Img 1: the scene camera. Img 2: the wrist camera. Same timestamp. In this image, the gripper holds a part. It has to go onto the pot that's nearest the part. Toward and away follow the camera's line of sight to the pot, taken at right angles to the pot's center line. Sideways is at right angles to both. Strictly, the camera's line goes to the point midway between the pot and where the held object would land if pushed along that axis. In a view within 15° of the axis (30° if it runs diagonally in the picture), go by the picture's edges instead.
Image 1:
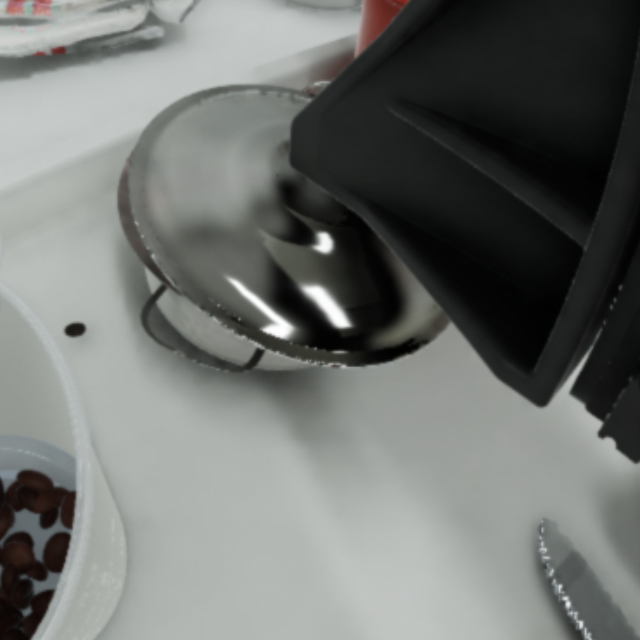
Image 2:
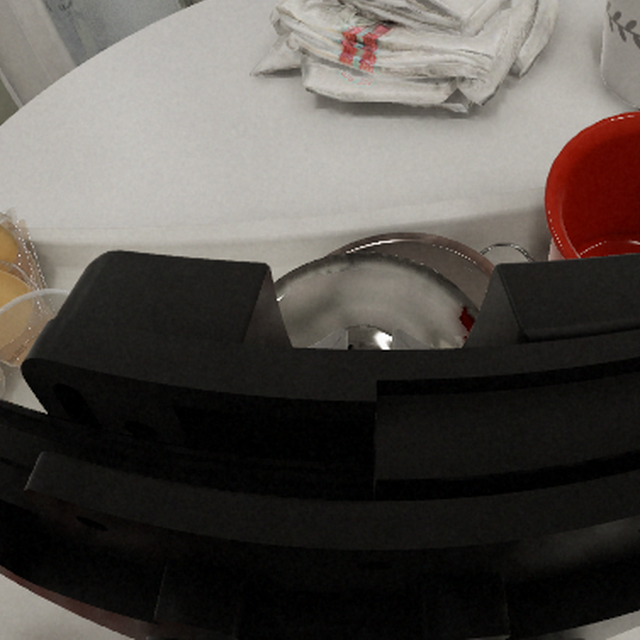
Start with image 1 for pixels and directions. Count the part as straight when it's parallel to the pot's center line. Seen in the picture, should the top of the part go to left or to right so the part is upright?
left
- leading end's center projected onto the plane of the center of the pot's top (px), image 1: (305, 238)
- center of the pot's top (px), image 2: (392, 336)

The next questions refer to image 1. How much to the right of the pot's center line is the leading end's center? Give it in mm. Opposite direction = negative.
8.7

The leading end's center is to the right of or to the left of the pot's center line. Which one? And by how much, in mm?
8.7 mm right

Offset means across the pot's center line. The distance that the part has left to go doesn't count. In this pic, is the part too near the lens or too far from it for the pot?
Too near

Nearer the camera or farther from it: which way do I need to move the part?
Farther from it.
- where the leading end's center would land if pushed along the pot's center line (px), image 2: (371, 387)
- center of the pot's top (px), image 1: (282, 182)
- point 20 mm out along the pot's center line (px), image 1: (287, 130)
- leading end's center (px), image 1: (312, 198)
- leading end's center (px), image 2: (363, 373)
